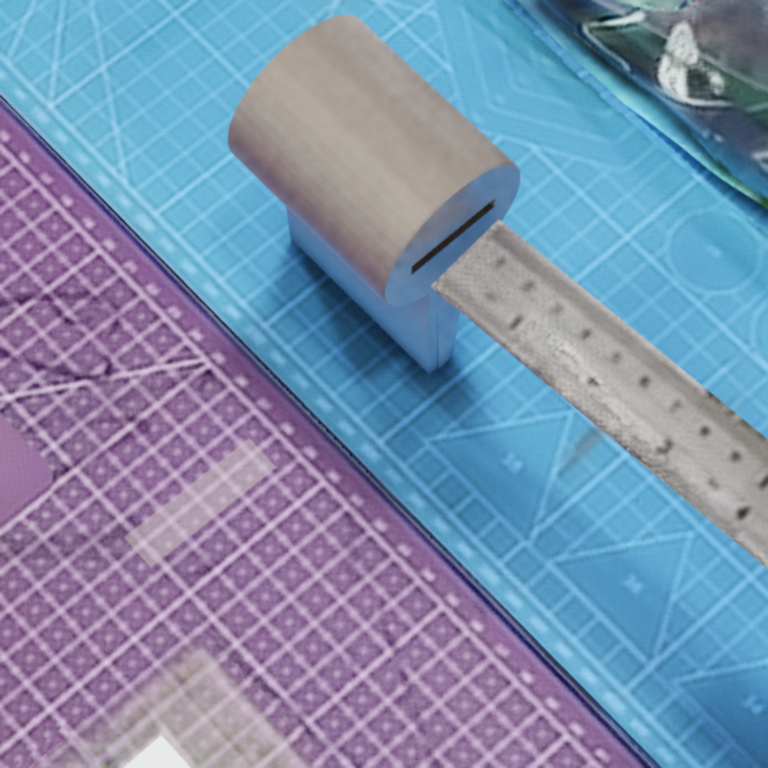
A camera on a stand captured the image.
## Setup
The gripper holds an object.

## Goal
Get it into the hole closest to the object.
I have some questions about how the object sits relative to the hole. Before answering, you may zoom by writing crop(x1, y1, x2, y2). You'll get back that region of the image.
crop(340, 100, 750, 510)
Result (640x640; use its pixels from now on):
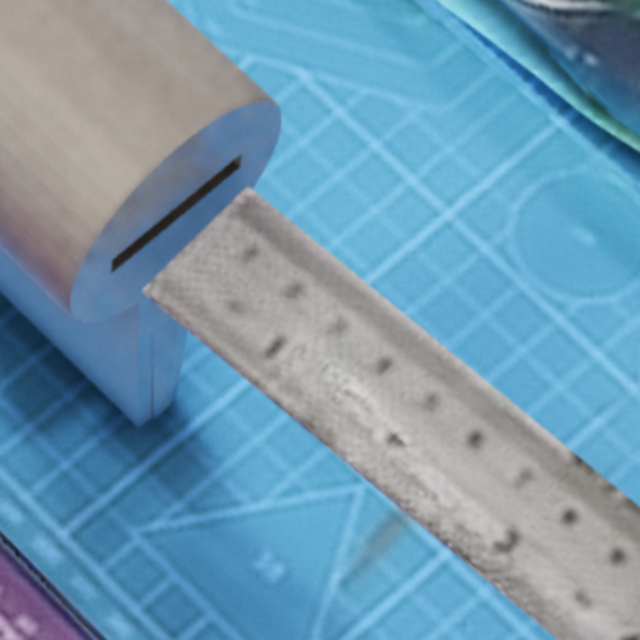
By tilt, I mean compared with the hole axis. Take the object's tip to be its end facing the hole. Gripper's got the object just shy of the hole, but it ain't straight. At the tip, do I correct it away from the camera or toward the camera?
Away
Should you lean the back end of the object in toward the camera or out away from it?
toward
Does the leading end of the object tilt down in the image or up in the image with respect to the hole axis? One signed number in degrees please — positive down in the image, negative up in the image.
+4
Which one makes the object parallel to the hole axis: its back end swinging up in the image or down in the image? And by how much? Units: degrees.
4 degrees down
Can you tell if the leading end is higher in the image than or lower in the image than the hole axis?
Lower
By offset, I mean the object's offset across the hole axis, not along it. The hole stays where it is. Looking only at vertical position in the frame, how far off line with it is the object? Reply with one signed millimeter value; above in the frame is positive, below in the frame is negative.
-0.9 mm
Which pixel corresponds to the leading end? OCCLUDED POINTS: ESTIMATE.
[195, 238]
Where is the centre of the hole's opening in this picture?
[176, 213]
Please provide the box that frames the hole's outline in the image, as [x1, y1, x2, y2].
[111, 153, 241, 273]
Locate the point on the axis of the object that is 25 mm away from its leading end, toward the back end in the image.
[307, 331]
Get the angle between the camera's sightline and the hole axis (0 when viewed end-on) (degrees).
72
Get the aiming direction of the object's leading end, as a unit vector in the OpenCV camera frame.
[-0.73, -0.63, 0.26]
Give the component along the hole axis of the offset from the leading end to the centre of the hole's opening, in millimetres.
5.6
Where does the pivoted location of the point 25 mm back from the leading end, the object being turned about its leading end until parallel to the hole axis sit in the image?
[299, 338]
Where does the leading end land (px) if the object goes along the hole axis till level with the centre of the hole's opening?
[172, 216]
